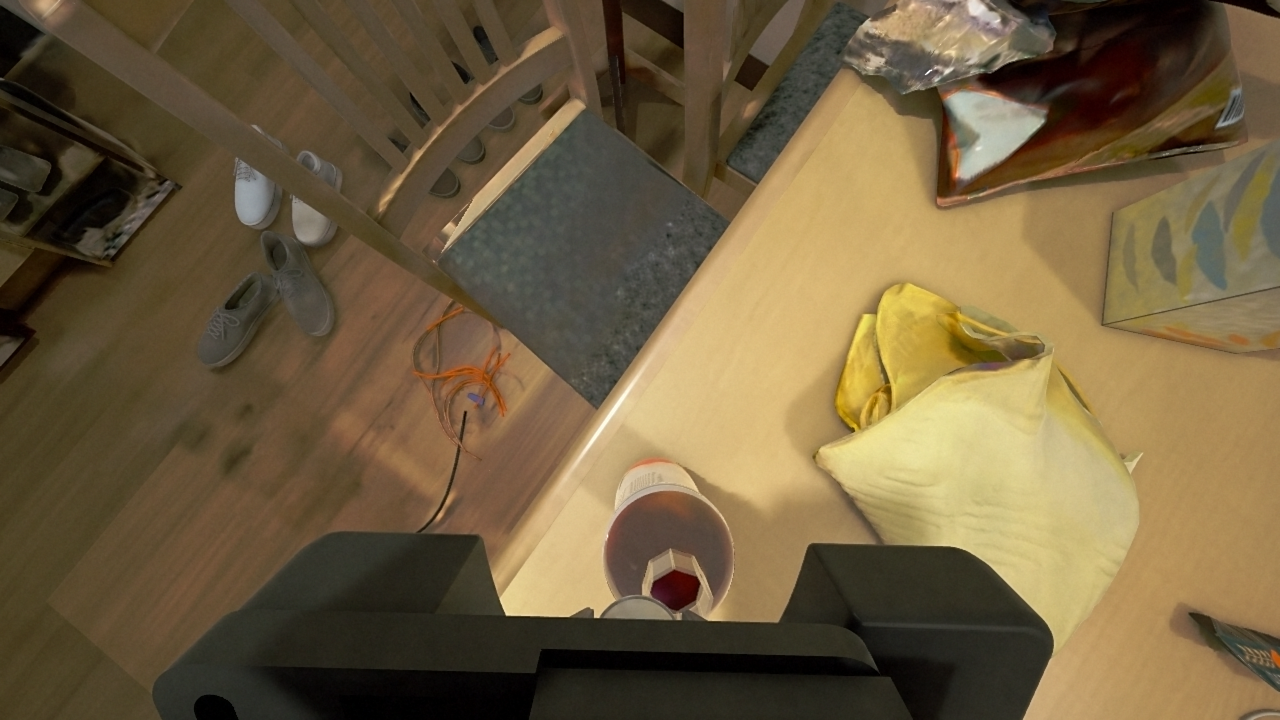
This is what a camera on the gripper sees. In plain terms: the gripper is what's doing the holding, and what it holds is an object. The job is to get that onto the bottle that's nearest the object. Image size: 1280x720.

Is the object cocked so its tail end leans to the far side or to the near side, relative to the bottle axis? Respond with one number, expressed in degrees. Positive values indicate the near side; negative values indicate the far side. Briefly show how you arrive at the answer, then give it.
Leading end at (637, 645)
10 mm back along its center line: (636, 657)
If it were straight, that would be at (636, 661)
The difference has a component of 4.1 px to the near side
At about 3.35 px/mm, that's 4.1 / 3.35 = 1.2 mm
Its tail end leans asin(1.2 / 10) = 7° that way, so its leading end points to the far side
=> 7
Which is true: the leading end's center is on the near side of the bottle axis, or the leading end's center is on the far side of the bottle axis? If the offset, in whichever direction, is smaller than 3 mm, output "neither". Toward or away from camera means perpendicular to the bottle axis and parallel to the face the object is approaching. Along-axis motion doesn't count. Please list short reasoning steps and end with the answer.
Leading end at (637, 645), bottle at (677, 602)
Gap along the axis ≈ 5.7 mm
Pushed straight on, it lands at (637, 636)
Its miss has a component of 31.0 px to the far side
Scale that way ≈ 2.96 px/mm
Offset = 31.0 / 2.96 = 10.5 mm
=> far side
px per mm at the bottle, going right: 2.7
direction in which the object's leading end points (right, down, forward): [0.00, 0.25, 0.97]
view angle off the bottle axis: 22°
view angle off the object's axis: 19°
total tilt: 7°
